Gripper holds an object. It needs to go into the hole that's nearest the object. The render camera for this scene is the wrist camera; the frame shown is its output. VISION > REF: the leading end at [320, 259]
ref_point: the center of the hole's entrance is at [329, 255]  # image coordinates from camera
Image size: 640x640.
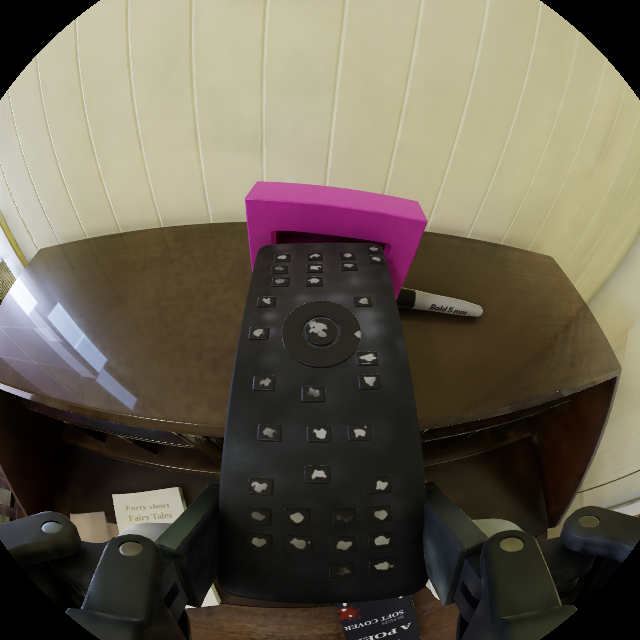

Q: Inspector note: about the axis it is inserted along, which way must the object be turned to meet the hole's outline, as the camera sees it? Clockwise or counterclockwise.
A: clockwise
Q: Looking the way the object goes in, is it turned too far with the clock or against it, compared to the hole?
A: Against it
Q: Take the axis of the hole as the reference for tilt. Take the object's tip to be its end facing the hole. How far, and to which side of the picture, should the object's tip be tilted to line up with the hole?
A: 5.0° to the right
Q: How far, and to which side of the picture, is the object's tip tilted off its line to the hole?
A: 5.0° to the left
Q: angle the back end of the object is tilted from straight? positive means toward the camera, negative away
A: -2.9°
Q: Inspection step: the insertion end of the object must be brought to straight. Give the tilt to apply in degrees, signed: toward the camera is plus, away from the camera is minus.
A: -2.9°
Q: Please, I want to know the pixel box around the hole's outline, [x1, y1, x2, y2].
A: [270, 229, 392, 281]
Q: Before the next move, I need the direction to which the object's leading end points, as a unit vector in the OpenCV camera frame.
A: [-0.01, -0.81, 0.58]
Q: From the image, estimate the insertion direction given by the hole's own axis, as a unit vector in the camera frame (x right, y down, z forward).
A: [0.08, -0.78, 0.63]
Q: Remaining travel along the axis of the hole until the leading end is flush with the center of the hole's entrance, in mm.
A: 4.7 mm
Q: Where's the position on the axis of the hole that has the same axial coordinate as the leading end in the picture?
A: [328, 261]
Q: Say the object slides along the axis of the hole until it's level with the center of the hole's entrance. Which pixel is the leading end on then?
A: [321, 253]
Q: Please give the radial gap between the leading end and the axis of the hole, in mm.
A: 4.2
